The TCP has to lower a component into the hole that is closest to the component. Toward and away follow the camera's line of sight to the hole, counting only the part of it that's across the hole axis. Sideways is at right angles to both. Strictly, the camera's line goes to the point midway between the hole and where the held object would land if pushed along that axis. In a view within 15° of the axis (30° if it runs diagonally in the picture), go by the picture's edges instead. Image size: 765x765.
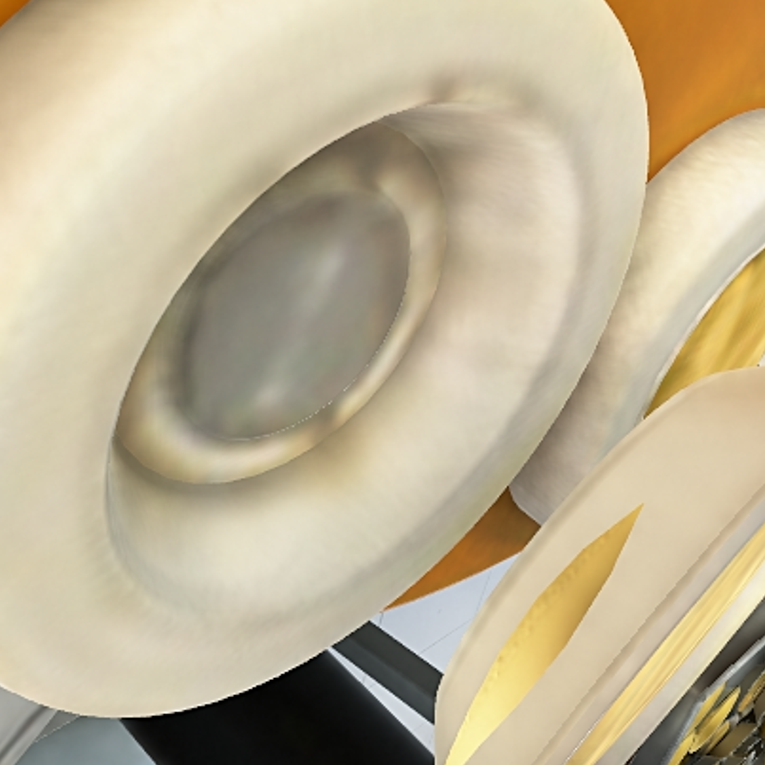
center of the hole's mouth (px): (376, 377)
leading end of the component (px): (591, 548)
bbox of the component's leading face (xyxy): [423, 360, 739, 729]
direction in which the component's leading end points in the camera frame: [-0.73, -0.60, 0.33]
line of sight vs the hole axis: 58.1°
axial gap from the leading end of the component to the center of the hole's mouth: 35 mm
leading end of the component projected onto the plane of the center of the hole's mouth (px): (374, 374)

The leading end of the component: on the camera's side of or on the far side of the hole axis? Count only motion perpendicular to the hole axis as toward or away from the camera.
camera's side

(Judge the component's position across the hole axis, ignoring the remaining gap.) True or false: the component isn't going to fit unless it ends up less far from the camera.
False

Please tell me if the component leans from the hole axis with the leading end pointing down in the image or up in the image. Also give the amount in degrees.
2.2° up

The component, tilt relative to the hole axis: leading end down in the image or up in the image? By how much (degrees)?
2.2° up

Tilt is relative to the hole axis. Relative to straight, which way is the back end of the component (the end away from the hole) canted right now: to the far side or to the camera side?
Far side

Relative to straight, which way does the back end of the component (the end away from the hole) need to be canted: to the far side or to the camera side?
Camera side
